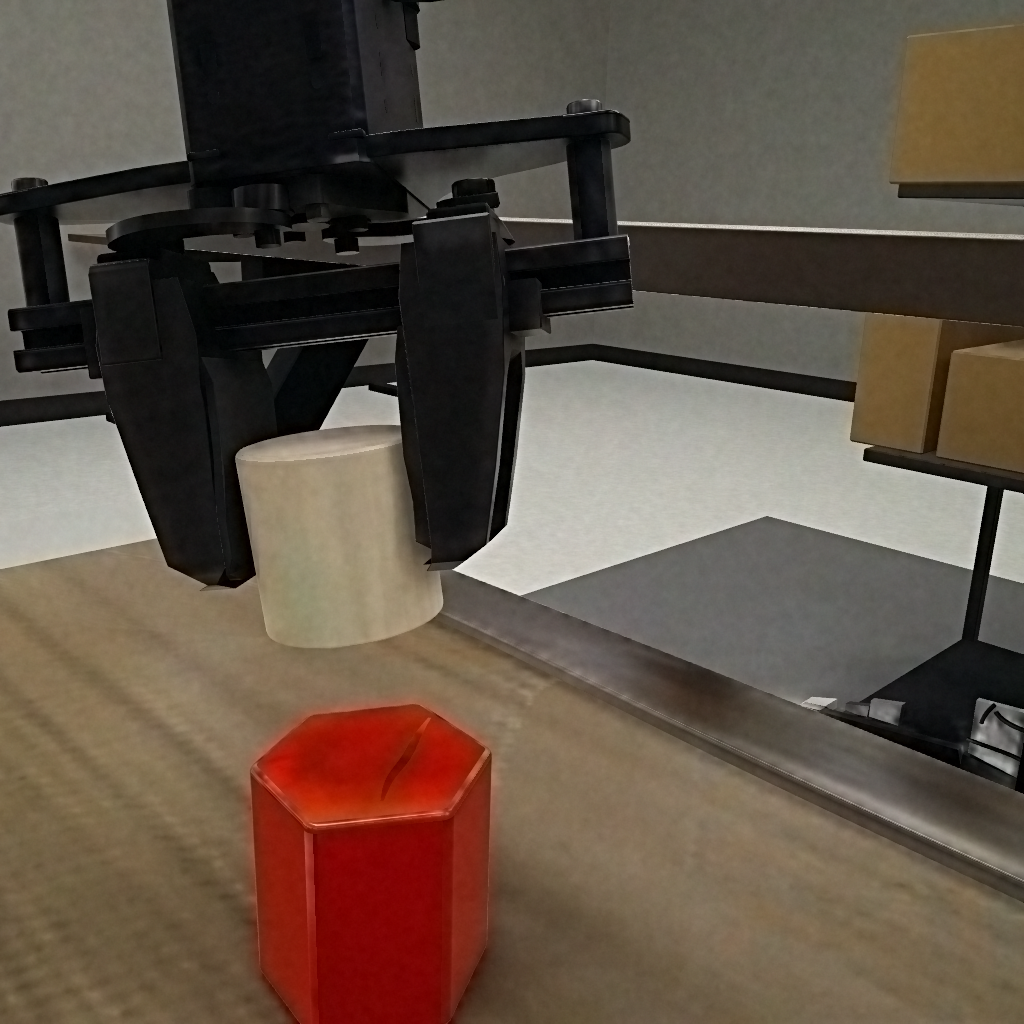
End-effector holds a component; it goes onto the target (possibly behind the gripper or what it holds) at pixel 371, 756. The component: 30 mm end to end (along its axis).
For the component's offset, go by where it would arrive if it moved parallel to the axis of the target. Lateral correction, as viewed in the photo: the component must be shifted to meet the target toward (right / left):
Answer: Right
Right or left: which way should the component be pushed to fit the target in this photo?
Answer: It should be pushed to the right.
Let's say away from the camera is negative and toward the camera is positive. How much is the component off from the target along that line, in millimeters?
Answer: -2.4 mm
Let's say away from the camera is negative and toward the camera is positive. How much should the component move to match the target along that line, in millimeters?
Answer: +2.4 mm
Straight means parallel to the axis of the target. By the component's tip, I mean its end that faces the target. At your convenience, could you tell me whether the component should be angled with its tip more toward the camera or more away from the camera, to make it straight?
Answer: Away
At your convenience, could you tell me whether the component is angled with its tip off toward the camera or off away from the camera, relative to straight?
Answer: Toward
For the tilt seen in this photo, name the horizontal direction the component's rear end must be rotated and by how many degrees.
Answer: Right, 8°
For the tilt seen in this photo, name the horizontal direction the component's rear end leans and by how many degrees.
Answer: Left, 8°
